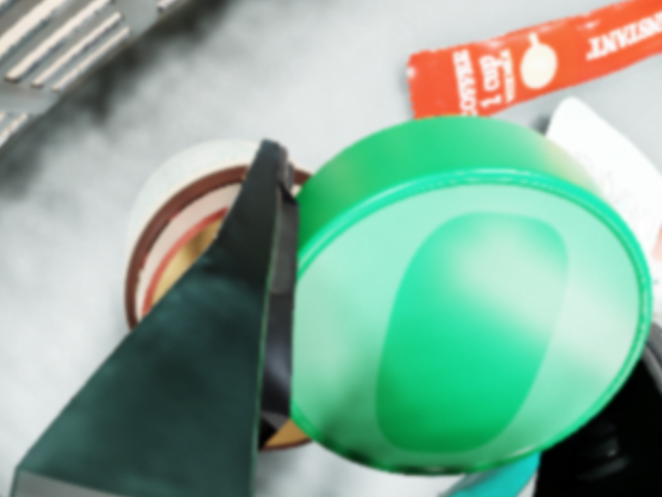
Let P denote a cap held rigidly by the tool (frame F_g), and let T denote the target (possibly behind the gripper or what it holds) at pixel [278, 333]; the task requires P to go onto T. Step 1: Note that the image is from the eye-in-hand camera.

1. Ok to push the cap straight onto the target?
No. Tilt the cap's back end 16.6° right and 15.0° up in the image, pivoting on its leading end. Shift the cap 29 mm left and 14 mm down in the image. Then push it straight on.

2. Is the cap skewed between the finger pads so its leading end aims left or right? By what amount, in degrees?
Right, 0.1°

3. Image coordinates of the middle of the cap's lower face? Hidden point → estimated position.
(447, 282)

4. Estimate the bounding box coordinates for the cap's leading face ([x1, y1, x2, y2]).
[268, 116, 612, 407]

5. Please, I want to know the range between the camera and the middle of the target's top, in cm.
13.7 cm

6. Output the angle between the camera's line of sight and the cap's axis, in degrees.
36.3°

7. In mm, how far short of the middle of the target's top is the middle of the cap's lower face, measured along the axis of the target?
22 mm

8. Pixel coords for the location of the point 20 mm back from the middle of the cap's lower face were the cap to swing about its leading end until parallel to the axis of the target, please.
(502, 319)

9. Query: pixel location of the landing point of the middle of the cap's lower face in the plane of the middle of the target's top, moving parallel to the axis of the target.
(401, 252)
